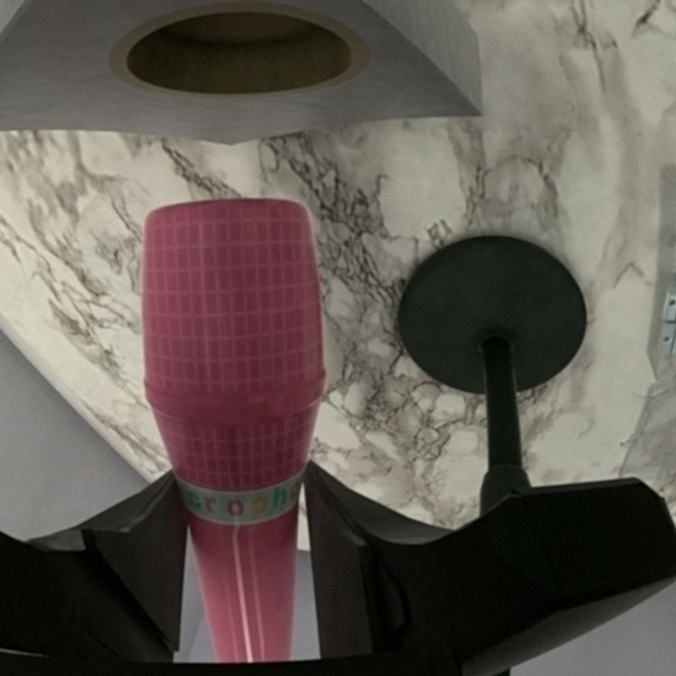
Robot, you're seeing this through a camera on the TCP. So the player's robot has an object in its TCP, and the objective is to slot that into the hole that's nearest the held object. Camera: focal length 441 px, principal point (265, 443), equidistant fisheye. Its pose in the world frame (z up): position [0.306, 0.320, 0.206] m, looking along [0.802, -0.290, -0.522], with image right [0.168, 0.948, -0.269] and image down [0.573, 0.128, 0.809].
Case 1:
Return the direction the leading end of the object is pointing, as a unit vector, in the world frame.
[-0.88, 0.00, -0.47]
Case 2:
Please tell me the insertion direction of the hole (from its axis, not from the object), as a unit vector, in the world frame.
[-0.87, 0.00, -0.49]
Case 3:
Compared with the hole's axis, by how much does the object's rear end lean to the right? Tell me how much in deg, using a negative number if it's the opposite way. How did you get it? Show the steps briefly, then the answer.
Leading end at (226, 203)
50 mm back along its center line: (235, 394)
If it were straight, that would be at (232, 396)
The difference has a component of 2.8 px to the right
At about 3.75 px/mm, that's 2.8 / 3.75 = 0.7 mm
Its rear end leans asin(0.7 / 50) = 1° that way, so its leading end points to the left
Final answer: 1
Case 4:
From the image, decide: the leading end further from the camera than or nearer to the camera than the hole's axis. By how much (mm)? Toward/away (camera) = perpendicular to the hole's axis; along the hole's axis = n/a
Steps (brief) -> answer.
Leading end at (226, 203), hole at (239, 61)
Gap along the axis ≈ 28.6 mm
Pushed straight in, it lands at (225, 94)
Its miss has a component of 32.6 px further from the camera
Scale that way ≈ 1.5 px/mm
Offset = 32.6 / 1.5 = 21.7 mm
Final answer: Further, 21.7 mm
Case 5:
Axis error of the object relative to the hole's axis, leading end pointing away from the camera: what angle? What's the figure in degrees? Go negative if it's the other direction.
-1
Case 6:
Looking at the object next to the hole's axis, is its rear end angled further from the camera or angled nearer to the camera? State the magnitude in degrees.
Further, 1 degree
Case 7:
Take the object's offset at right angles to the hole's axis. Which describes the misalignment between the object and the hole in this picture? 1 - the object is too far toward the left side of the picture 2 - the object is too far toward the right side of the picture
1
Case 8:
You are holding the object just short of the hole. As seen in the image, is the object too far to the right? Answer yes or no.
No
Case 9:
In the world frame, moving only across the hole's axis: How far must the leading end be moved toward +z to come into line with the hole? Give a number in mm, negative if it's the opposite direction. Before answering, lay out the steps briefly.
Move to the right ≈ 3.1 mm, along [0.19, 0.92, -0.33]
Move further from the camera ≈ -21.6 mm, along [0.46, -0.38, -0.80]
z: 3.1 × -0.33 + -21.6 × -0.8 = 16.3 mm
Final answer: 16.3
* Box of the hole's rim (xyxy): [126, 11, 352, 94]
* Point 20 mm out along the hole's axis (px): (240, 151)
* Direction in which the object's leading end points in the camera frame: [-0.03, -0.89, -0.46]
